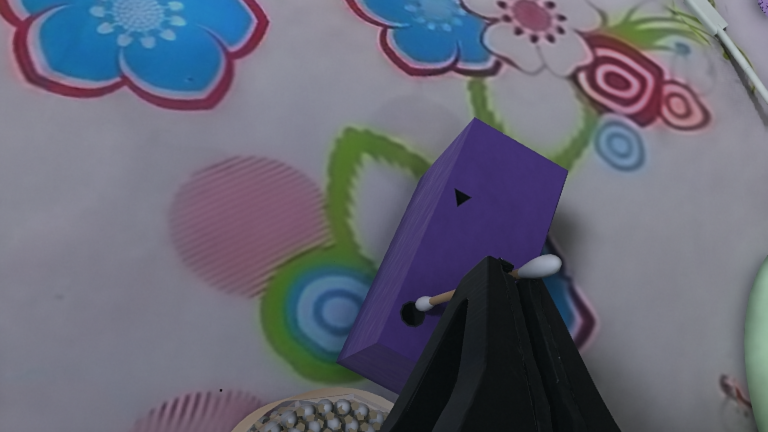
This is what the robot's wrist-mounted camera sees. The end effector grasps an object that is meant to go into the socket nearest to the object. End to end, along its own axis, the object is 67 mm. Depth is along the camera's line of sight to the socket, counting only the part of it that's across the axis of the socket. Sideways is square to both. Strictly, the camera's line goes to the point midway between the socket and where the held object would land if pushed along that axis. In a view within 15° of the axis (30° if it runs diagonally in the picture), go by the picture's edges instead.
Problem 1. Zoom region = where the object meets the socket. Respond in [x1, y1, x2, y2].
[380, 260, 480, 360]
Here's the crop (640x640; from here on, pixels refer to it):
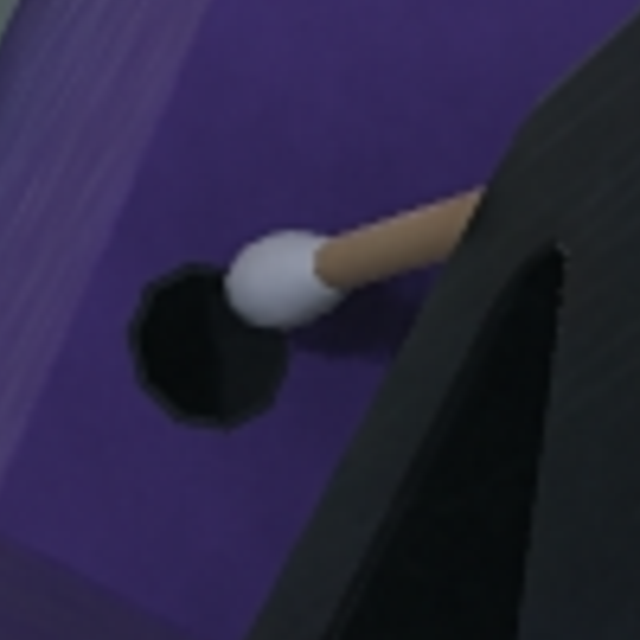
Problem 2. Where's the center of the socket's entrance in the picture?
(209, 346)
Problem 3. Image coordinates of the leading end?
(251, 291)
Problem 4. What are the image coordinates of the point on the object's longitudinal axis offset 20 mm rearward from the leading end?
(440, 233)
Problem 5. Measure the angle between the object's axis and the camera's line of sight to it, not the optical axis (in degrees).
23 degrees
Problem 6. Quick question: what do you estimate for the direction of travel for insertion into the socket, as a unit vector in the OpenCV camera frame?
[-0.29, 0.33, 0.90]
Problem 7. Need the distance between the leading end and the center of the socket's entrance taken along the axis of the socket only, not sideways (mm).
2.3 mm
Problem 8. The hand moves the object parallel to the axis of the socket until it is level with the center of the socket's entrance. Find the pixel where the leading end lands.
(233, 301)
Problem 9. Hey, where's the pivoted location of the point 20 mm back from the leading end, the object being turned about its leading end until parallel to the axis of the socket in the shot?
(424, 194)
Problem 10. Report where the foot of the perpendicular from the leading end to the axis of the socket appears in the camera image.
(226, 336)
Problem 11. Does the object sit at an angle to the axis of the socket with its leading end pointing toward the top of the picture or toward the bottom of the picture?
up
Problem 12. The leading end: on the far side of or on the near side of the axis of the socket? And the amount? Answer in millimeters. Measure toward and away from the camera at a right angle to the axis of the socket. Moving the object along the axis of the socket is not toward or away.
far side, 2.1 mm
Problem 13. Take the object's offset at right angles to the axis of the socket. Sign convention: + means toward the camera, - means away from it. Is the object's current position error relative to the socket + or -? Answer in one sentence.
The error is -.
